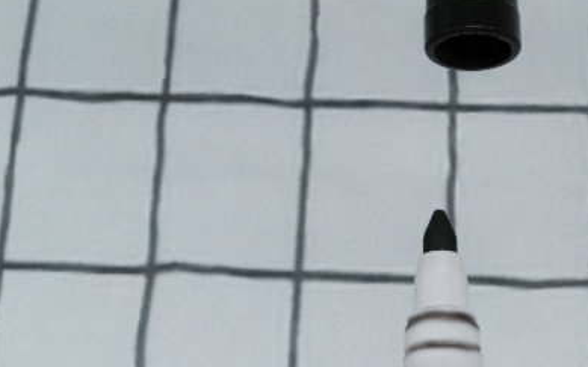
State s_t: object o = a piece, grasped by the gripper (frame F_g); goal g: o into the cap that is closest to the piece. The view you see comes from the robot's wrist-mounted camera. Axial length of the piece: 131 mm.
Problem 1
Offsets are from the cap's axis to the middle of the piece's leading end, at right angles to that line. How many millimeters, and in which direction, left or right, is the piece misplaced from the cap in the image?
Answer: 6 mm, left
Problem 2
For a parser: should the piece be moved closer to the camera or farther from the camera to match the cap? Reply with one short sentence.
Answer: It should be moved farther from the camera.
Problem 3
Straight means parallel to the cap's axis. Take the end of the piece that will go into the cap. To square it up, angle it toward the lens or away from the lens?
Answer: Toward the lens
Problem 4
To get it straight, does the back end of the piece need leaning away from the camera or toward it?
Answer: Away from the camera
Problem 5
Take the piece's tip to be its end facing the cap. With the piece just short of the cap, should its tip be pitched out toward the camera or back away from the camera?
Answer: Out toward the camera
